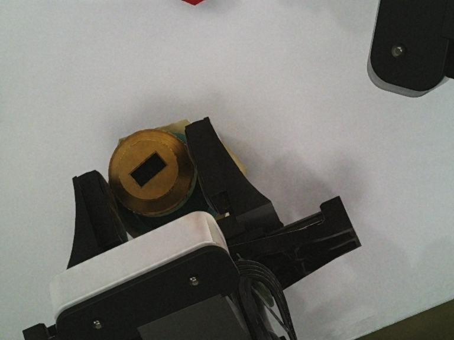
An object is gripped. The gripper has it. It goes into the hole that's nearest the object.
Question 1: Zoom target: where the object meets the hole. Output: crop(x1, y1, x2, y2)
crop(50, 20, 270, 240)
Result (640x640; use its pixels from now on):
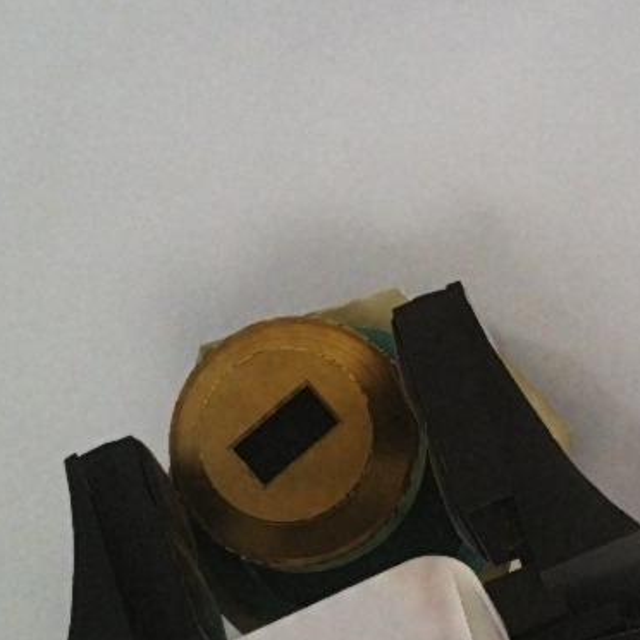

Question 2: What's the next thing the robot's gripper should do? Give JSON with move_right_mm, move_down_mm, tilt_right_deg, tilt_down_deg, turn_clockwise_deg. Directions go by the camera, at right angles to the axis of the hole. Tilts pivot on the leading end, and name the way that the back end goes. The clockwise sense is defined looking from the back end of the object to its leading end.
{"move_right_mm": 7.2, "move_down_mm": 6.6, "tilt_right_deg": 2, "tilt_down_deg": 4, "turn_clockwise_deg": 0}
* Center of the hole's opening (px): [346, 486]
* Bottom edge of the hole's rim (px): [345, 616]
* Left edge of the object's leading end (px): [179, 449]
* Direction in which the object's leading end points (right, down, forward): [0.13, 0.13, 0.98]

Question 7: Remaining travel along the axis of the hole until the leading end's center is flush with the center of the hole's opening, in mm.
Hard to tell when looking along the axis: roughly 0 to 56 mm. A look from the side would settle it.
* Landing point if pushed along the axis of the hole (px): [304, 448]
